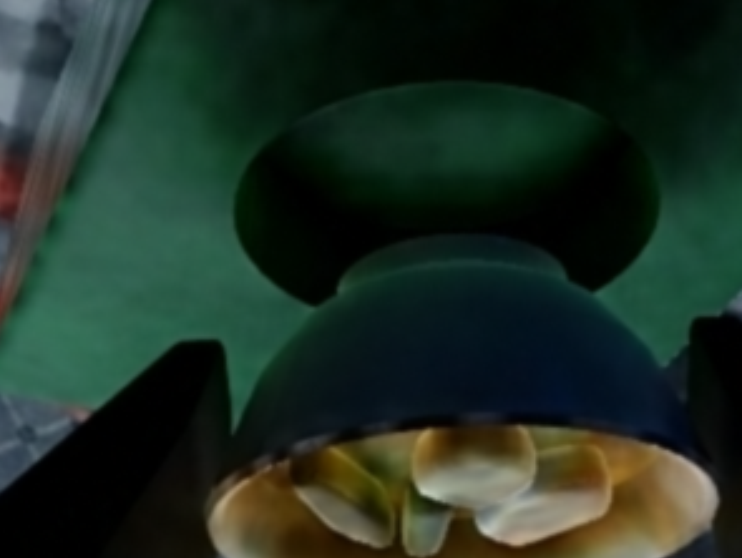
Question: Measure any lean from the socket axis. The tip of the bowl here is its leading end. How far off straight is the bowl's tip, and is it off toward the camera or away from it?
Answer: 5°, toward the camera
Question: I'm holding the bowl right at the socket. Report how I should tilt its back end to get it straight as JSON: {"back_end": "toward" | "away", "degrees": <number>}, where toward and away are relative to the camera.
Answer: {"back_end": "toward", "degrees": 5}
